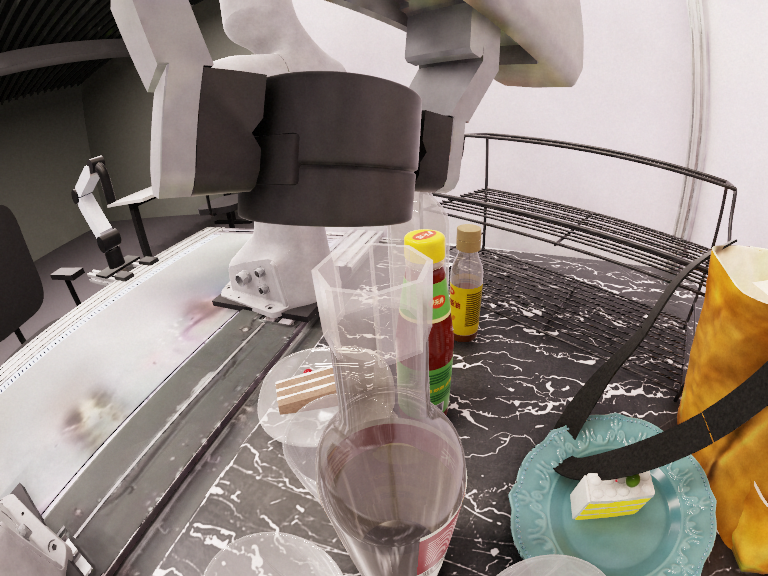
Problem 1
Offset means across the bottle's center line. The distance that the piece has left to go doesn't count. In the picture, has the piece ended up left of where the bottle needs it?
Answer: Yes
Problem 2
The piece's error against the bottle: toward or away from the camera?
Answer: Toward
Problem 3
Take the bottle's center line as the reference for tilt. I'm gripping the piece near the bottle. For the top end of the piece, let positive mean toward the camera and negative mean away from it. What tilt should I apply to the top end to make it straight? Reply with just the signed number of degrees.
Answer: 9
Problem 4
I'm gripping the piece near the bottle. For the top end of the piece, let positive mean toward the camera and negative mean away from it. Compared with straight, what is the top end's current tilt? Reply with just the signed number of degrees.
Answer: -9
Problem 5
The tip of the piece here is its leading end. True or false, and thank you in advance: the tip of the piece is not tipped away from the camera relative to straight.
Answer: True
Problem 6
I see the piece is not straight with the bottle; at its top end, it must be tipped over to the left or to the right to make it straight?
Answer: It must be tipped to the left.
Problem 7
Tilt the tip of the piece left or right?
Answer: Right
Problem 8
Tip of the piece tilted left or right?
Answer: Left
